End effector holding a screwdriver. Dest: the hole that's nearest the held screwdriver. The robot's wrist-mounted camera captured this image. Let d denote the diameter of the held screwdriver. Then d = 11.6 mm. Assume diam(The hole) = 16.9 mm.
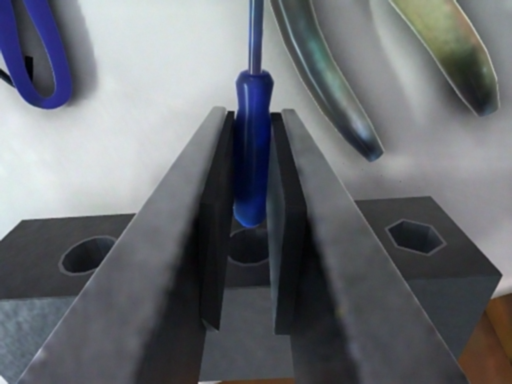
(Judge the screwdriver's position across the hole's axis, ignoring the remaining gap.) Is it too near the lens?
No
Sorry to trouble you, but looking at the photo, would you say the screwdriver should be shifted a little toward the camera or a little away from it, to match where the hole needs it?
toward
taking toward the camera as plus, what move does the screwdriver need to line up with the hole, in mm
+8.7 mm
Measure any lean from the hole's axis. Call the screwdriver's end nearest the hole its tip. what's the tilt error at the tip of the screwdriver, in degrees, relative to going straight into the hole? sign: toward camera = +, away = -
-9°
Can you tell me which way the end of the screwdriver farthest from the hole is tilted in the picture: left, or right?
Right
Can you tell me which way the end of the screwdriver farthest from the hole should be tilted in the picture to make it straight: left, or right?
Left
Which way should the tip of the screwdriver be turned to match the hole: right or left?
Right
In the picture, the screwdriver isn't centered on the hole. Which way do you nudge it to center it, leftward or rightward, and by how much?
Leftward, 0.8 mm
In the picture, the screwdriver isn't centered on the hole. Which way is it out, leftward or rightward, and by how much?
Rightward, 0.8 mm
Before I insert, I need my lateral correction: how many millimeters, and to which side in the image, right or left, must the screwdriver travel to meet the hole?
0.8 mm, left
